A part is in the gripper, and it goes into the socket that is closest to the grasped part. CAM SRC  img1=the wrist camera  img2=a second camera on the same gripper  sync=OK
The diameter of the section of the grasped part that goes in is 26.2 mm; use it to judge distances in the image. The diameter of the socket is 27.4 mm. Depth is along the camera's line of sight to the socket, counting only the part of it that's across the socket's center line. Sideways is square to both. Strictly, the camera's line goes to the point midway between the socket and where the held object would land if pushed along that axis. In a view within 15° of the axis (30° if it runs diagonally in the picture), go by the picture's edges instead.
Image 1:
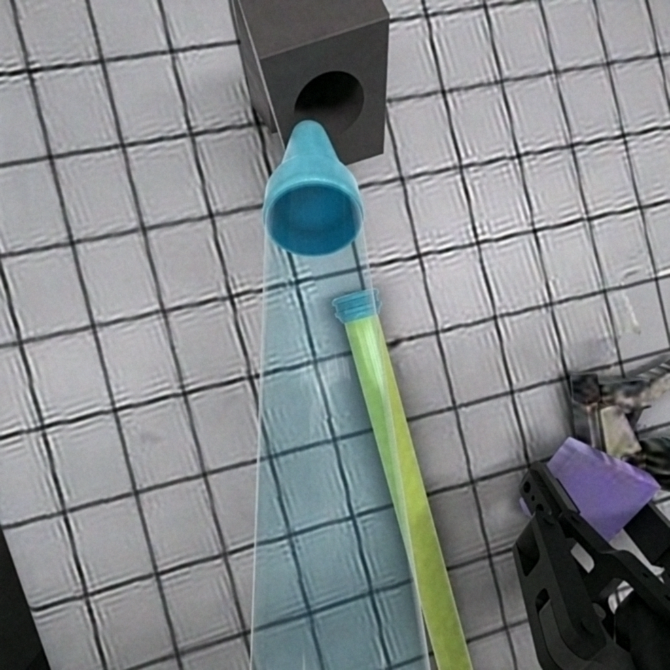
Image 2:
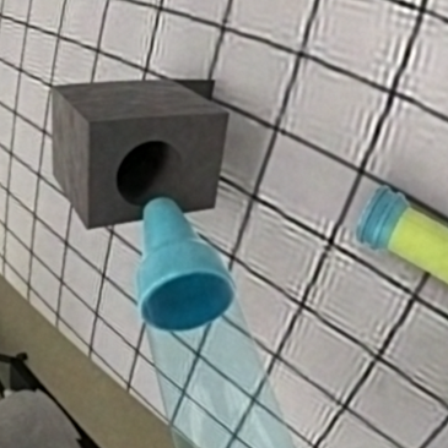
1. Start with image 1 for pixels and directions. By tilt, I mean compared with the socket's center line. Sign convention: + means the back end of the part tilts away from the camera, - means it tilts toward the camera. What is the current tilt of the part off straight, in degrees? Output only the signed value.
-14
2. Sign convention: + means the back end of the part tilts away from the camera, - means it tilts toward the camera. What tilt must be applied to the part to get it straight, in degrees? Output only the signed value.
+14
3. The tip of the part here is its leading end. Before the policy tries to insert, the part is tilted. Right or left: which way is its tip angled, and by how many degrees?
Right, 9 degrees
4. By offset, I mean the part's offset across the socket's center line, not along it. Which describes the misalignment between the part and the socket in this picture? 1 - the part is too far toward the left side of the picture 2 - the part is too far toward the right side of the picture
1
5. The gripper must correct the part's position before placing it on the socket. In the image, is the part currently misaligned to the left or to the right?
To the left
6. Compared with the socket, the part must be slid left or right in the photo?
Right
